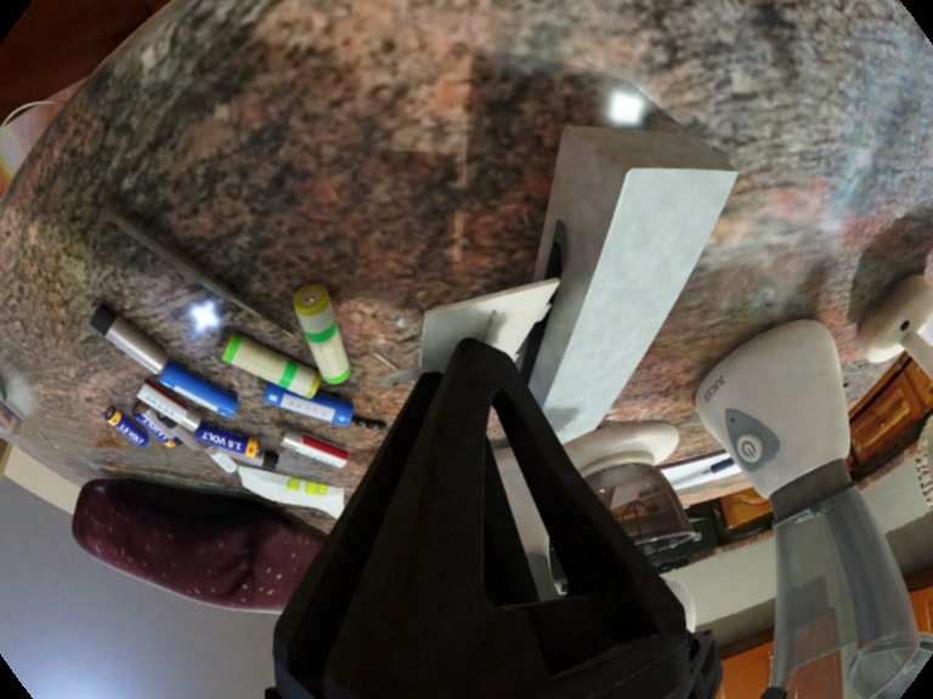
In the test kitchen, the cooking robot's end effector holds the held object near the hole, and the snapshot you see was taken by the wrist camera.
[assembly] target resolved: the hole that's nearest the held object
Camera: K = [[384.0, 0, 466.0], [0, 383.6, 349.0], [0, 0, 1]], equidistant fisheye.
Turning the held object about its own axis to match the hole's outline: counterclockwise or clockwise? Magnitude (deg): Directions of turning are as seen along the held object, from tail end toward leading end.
Counterclockwise, 14 degrees

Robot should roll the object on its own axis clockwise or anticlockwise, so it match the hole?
anticlockwise

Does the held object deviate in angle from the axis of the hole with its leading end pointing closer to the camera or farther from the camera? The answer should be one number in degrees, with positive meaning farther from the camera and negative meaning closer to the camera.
+1

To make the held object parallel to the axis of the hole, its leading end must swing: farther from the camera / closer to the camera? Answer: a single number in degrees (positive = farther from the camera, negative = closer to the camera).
-1

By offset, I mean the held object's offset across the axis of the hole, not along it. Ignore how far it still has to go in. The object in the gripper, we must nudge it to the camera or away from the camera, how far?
To the camera, 2.6 mm.

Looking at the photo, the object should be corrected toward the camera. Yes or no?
Yes
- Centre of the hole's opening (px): (537, 332)
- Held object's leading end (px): (529, 337)
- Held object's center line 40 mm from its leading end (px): (394, 379)
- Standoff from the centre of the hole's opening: 1.5 mm
